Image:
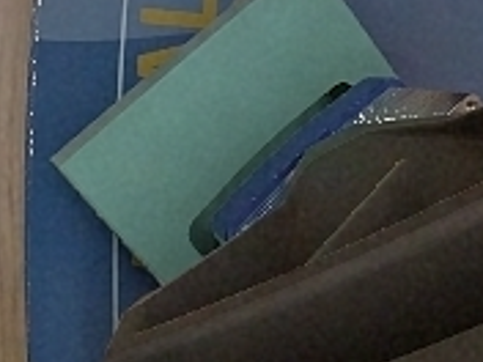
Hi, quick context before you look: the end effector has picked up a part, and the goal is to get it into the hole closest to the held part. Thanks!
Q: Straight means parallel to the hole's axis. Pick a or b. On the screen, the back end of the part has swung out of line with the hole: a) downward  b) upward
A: a
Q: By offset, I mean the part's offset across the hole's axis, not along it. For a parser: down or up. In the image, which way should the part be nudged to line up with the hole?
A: down
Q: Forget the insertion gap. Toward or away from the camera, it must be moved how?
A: Away from the camera
